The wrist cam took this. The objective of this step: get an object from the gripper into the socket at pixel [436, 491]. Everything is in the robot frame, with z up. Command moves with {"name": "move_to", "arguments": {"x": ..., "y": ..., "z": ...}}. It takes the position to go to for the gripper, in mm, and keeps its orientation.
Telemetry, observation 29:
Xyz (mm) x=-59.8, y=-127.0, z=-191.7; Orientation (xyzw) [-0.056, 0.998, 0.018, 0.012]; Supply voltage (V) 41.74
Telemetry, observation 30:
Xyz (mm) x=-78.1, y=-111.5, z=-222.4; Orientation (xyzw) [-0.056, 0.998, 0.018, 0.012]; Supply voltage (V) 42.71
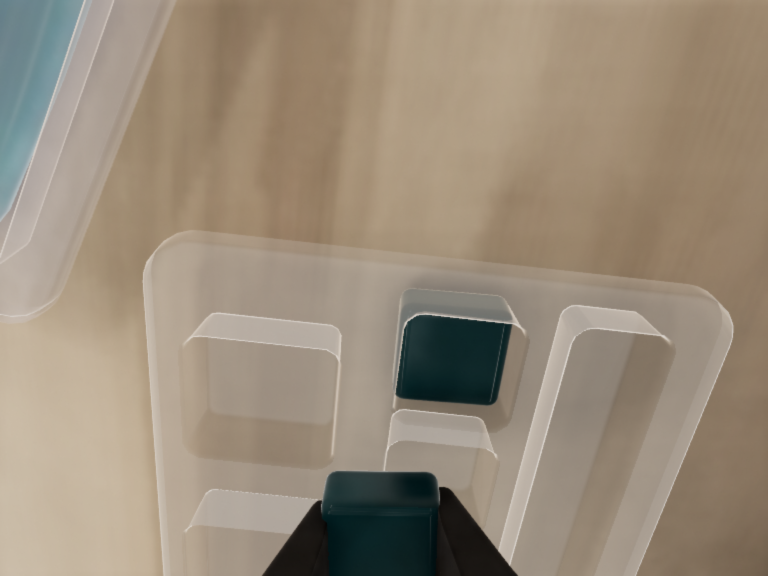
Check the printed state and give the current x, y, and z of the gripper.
x=-78.1, y=-111.5, z=-222.4
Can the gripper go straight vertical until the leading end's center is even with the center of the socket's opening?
{"name": "move_to", "arguments": {"x": -78.1, "y": -111.5, "z": -229.5}}
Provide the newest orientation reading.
[-0.056, 0.998, 0.018, 0.012]
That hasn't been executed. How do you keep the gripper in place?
{"name": "move_to", "arguments": {"x": -78.1, "y": -111.5, "z": -222.4}}
